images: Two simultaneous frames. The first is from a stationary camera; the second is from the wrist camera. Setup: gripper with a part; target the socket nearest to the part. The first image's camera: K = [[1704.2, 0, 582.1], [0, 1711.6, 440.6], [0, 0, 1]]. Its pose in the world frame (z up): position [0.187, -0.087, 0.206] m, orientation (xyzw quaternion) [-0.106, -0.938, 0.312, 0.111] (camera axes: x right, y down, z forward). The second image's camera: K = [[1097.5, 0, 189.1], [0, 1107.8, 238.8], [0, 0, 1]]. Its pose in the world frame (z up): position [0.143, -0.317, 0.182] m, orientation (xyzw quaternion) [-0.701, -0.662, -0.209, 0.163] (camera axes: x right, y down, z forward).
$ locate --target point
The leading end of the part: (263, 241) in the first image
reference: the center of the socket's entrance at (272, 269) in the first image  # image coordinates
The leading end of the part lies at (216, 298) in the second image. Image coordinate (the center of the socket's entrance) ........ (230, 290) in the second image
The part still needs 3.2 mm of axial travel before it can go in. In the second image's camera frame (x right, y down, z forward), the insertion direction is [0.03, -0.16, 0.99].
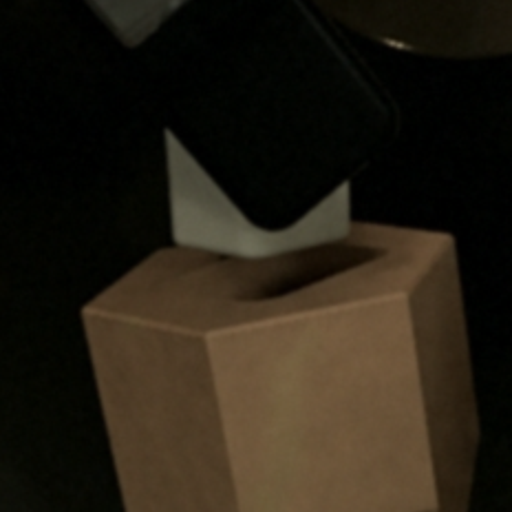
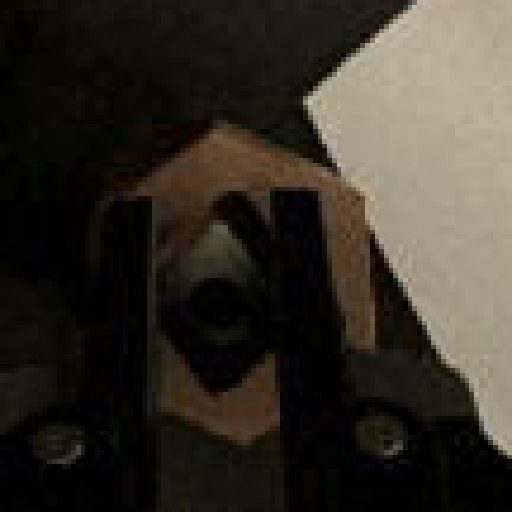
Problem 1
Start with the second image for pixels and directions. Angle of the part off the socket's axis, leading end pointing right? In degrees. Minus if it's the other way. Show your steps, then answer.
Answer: Leading end at (216, 298)
10 mm back along its center line: (215, 305)
If it were straight, that would be at (216, 314)
The difference has a component of 0.6 px left
At about 7.55 px/mm, that's 0.6 / 7.55 = 0.1 mm
Its back end leans asin(0.1 / 10) = 1° that way, so its leading end points right
Answer: +1
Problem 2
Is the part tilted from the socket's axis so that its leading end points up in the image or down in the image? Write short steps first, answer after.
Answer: Leading end at (216, 298)
10 mm back along its center line: (215, 305)
If it were straight, that would be at (216, 314)
The difference has a component of 8.8 px up in the image
At about 7.45 px/mm, that's 8.8 / 7.45 = 1.2 mm
Its back end leans asin(1.2 / 10) = 7° that way, so its leading end points down in the image
Answer: down
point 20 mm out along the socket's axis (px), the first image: (244, 108)
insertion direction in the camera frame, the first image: [0.10, 0.92, 0.38]
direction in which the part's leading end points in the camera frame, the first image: [-0.01, 0.94, 0.35]
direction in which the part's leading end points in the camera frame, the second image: [0.03, -0.04, 1.00]
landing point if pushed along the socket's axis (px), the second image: (216, 294)
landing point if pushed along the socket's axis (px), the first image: (267, 266)
